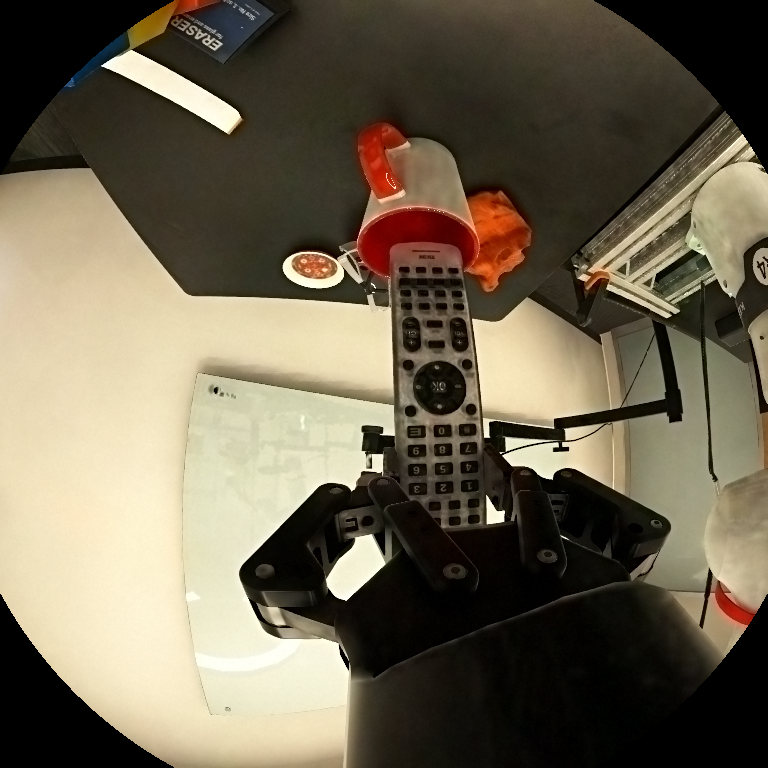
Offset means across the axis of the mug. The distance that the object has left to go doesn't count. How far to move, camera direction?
12.3 mm away from the camera.
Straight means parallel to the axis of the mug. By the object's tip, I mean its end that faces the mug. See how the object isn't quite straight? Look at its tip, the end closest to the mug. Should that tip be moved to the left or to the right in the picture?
Right
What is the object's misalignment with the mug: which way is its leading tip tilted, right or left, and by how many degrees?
Left, 4.5 degrees
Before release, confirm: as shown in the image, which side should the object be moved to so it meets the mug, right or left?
Left
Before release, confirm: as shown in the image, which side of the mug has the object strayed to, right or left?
Right
